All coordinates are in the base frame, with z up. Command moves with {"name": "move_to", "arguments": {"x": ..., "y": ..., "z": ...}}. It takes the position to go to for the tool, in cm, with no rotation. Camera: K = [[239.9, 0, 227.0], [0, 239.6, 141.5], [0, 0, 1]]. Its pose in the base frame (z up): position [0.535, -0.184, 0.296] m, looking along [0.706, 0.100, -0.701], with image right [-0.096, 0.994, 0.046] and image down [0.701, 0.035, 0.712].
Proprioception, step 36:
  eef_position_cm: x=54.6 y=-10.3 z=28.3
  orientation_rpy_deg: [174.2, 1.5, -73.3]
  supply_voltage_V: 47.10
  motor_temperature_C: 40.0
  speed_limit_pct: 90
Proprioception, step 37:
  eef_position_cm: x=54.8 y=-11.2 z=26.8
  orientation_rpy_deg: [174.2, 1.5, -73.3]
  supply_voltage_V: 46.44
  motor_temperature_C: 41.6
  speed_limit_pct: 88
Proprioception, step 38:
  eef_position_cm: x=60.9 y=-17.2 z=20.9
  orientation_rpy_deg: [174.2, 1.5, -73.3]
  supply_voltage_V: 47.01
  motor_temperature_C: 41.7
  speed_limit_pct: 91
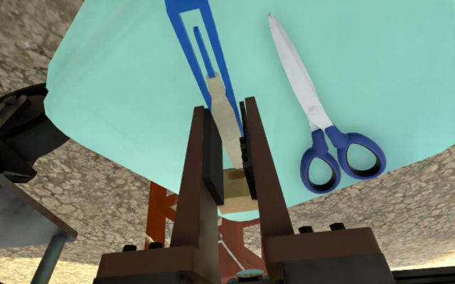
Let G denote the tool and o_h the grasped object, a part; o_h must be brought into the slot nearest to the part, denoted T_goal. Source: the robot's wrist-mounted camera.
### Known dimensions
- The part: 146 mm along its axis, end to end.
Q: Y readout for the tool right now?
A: -17.2 cm
